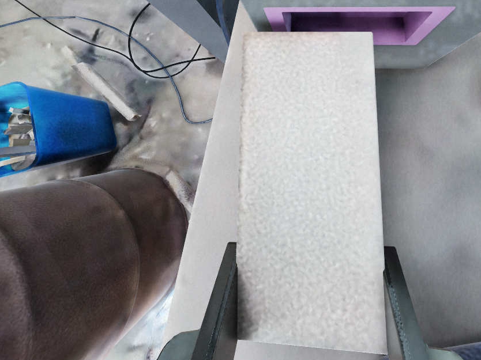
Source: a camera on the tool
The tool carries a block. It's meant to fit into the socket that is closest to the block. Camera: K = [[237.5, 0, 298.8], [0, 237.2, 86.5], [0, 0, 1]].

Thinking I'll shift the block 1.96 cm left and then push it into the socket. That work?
Not yet. That move goes the wrong way. Swing the block's rear end 4.1° to the near side, pivoting on its leading end. Shift the block 1.96 cm right. Then guide it straight in.
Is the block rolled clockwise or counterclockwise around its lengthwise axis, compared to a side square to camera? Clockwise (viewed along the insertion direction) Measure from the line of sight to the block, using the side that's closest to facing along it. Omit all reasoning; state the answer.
Counterclockwise
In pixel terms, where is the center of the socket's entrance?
(350,28)
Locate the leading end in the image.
(307,41)
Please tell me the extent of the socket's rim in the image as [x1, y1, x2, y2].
[281, 11, 433, 42]
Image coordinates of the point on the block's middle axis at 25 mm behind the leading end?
(306,94)
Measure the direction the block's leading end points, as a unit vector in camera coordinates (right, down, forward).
[0.03, -0.99, 0.13]
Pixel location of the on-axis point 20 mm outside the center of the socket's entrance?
(350,70)
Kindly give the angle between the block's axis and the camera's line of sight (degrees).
71.5
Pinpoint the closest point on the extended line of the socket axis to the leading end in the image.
(350,40)
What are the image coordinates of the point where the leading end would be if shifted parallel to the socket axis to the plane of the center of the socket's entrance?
(307,30)
